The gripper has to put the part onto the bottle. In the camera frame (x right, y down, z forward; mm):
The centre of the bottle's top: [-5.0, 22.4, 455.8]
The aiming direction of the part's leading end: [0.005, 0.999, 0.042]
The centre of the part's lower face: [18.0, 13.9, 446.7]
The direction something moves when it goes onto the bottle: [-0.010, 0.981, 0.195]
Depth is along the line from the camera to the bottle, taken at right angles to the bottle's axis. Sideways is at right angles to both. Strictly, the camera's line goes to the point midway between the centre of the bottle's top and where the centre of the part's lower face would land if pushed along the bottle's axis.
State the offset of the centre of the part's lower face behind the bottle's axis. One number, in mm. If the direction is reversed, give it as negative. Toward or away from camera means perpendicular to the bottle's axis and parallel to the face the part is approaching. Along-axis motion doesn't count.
-7
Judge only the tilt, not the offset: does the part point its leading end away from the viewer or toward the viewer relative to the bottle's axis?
toward
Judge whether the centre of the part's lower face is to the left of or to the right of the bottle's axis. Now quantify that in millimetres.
right, 23 mm
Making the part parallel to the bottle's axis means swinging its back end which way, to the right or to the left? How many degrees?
right, 1°
